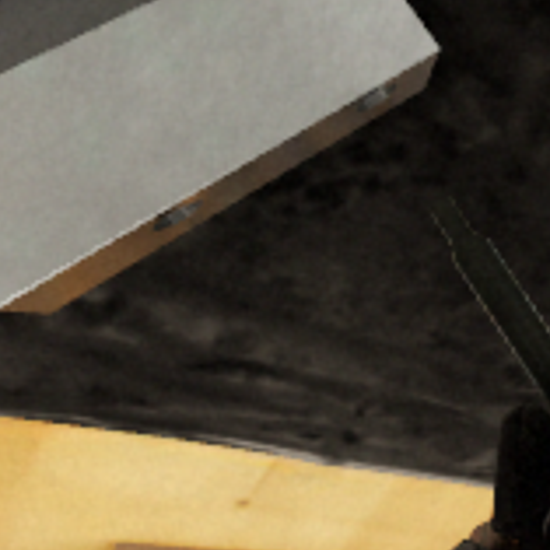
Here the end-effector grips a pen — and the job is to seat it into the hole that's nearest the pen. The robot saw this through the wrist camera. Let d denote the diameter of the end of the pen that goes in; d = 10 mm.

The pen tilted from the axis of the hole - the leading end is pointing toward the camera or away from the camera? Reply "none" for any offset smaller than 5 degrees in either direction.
away
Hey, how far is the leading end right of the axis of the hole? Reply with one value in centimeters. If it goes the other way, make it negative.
-0.3
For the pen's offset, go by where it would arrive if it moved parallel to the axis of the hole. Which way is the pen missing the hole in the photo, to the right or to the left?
It's missing it to the left.
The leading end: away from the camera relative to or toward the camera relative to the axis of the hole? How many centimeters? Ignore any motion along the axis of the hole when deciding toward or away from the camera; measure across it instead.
Can't tell exactly from this view: somewhere between 0.7 cm toward and 0.8 cm away. I'd look again from closer, or from another side.
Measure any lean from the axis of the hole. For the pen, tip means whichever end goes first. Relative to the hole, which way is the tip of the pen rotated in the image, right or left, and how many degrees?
Right, 3.0 degrees
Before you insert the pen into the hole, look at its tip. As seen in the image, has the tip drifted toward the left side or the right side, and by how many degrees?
The right side, 3.0 degrees
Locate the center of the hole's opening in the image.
x=377, y=97
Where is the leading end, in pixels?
x=439, y=204
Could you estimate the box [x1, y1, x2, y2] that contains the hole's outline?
[357, 83, 397, 111]
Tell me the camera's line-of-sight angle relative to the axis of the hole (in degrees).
78.2
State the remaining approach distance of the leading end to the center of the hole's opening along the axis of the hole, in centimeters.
2.7 cm
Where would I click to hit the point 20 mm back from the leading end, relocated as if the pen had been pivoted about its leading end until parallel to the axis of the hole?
x=489, y=271
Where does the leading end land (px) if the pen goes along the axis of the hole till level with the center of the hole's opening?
x=367, y=107
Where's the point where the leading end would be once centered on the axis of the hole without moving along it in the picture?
x=450, y=196
